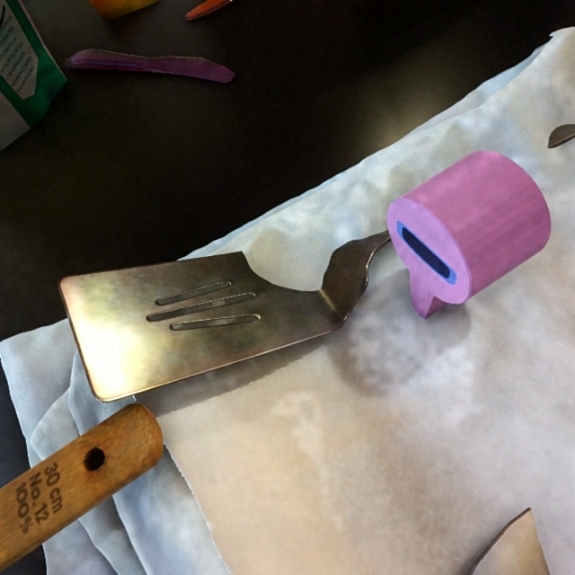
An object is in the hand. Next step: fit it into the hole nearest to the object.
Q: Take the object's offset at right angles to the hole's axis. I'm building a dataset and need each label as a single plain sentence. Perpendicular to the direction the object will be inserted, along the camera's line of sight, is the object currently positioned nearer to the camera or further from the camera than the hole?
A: It is positioned further from the camera.
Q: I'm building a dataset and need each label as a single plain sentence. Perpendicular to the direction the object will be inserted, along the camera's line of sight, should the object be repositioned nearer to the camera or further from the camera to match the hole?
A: It should be repositioned nearer to the camera.
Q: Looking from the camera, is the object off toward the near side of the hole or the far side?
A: Far side
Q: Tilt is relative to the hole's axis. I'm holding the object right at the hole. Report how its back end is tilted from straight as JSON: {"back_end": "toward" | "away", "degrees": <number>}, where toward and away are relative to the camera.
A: {"back_end": "away", "degrees": 2}
